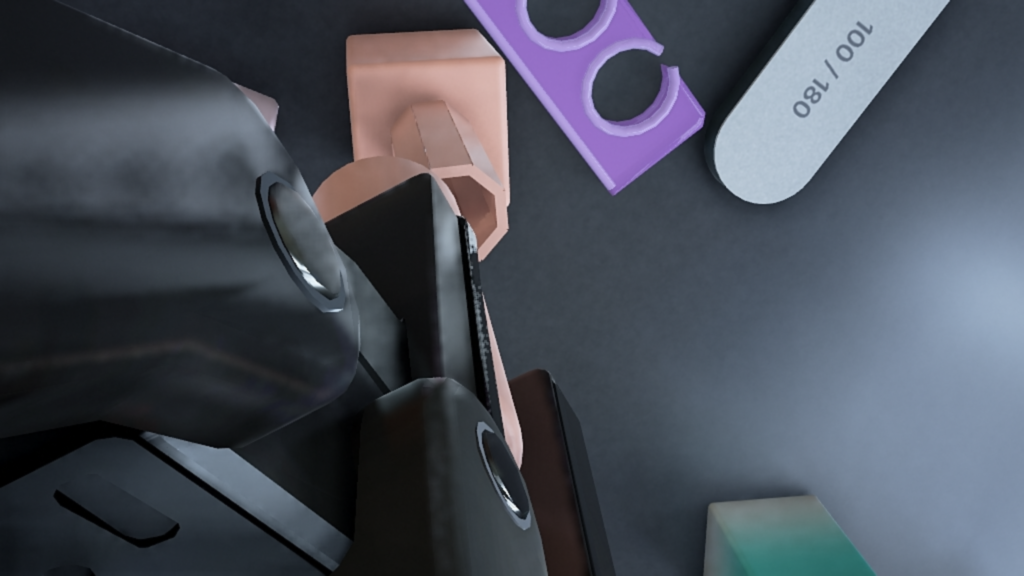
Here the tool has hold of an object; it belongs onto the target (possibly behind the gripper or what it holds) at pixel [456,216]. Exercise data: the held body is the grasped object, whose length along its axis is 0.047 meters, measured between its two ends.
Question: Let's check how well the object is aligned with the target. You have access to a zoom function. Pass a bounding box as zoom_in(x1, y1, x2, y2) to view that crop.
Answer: zoom_in(110, 0, 600, 490)
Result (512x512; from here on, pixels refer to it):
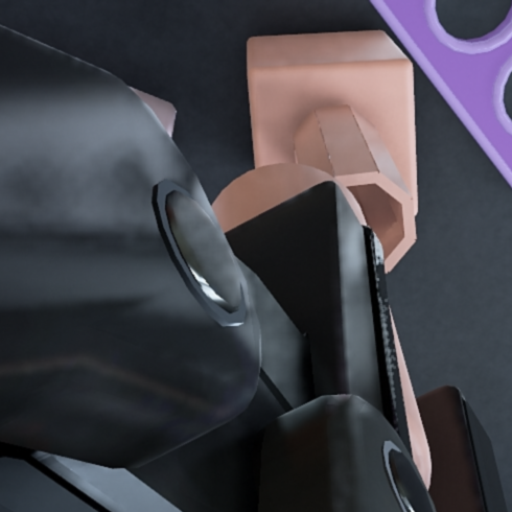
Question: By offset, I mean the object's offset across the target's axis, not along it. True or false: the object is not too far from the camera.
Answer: True
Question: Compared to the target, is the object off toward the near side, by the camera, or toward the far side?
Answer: Toward the near side, 3.7 mm.
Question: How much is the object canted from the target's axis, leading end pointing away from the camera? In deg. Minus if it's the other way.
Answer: -6.0
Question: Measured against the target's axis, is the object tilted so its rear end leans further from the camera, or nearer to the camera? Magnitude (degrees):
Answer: further, 6.0 deg
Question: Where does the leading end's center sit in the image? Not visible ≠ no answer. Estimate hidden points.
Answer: [285, 240]
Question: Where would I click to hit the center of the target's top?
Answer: [362, 225]
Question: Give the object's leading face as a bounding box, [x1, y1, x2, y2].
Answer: [203, 163, 366, 313]
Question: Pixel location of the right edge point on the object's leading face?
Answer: [365, 222]
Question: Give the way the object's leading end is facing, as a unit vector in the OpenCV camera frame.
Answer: [-0.16, -0.43, 0.89]
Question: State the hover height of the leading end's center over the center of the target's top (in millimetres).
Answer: 11.3 mm
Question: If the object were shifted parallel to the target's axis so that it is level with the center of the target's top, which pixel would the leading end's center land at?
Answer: [282, 212]
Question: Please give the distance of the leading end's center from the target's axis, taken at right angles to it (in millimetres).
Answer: 9.7 mm
